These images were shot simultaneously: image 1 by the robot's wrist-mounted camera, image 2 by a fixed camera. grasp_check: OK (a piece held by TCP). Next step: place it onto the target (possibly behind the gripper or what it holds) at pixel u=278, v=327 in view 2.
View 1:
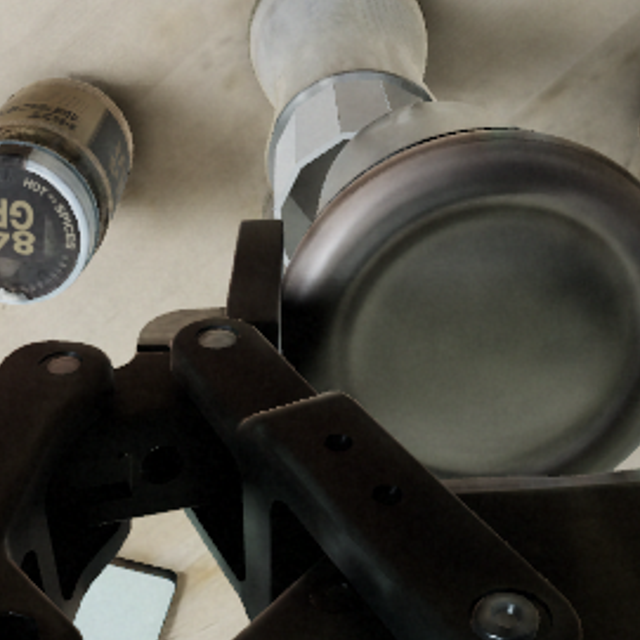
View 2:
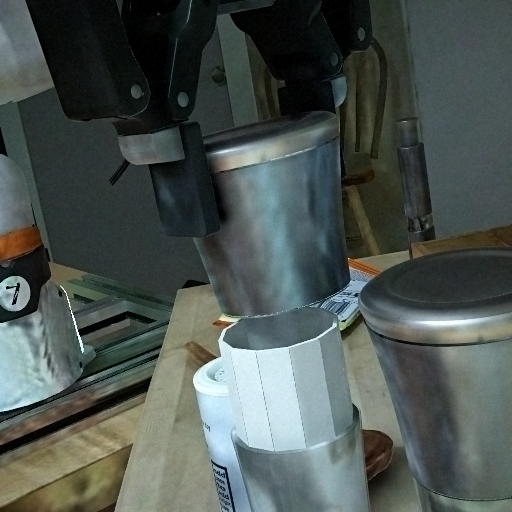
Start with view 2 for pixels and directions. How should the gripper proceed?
Tilt the piece's rear end 3 deg to the right and 3 deg nearer to the camera, pivoting on its leading end. Shift the piece 4.6 mm to the left and 12.1 mm nearer to the camera. Then guide it straight on.
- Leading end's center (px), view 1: x=437, y=216
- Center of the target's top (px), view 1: x=374, y=224
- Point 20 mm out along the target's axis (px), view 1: x=383, y=267
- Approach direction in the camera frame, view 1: [0.05, -0.37, 0.93]
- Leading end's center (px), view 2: x=285, y=295
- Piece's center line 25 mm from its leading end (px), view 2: x=269, y=229
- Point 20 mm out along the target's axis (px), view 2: x=268, y=274
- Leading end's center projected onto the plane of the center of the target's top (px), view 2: x=289, y=314
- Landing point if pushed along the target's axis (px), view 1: x=432, y=202
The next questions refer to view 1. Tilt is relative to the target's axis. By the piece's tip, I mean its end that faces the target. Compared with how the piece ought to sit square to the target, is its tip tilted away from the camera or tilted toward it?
Away from the camera
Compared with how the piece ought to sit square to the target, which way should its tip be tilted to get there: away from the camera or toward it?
Toward it
